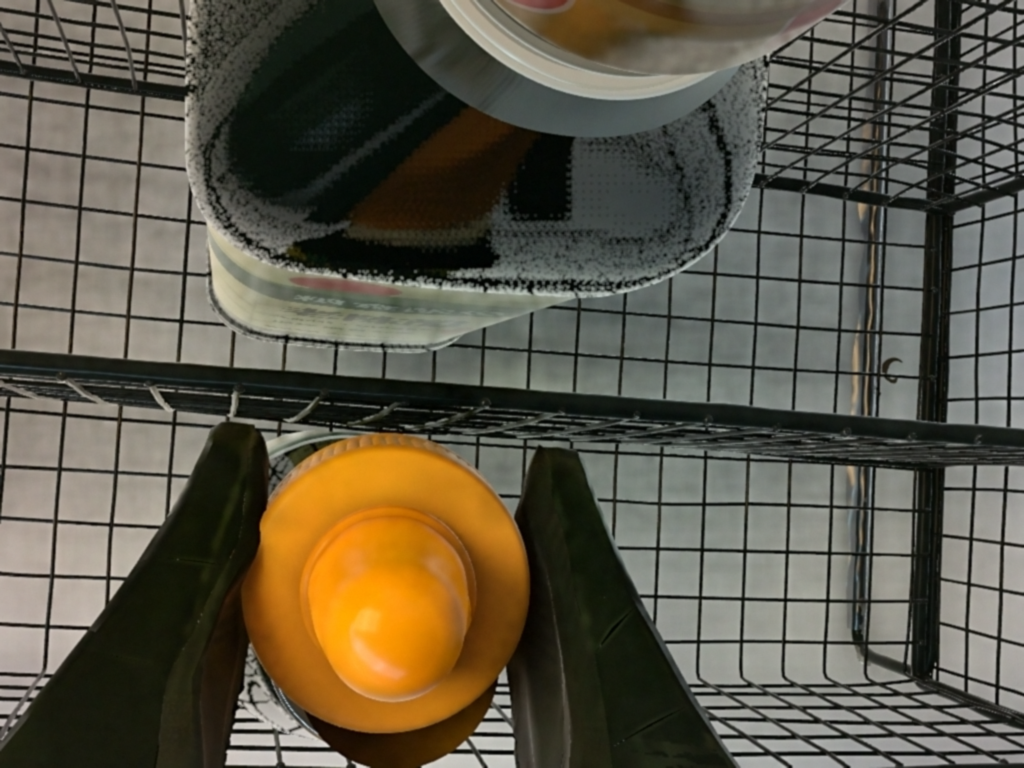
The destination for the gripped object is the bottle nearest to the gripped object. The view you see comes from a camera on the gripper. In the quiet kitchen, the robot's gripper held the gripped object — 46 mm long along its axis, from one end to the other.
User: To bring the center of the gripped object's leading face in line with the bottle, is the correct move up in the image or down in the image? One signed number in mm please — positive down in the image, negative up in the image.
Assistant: 13.4
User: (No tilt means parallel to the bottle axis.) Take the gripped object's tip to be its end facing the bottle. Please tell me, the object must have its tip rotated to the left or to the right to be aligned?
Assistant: To the left.
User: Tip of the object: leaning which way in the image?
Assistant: Right
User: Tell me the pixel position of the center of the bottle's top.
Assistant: [400, 667]
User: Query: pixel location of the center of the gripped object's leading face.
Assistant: [384, 565]
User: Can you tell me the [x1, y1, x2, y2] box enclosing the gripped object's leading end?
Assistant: [249, 433, 515, 698]
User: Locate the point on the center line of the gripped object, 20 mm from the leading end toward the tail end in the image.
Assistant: [389, 592]
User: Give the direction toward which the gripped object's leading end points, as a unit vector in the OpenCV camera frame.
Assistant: [-0.14, 0.02, 0.99]
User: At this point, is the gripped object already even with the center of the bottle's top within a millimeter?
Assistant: No
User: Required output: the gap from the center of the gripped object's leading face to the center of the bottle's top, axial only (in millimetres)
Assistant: 5.4
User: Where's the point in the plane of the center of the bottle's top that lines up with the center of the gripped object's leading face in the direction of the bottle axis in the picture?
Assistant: [378, 560]
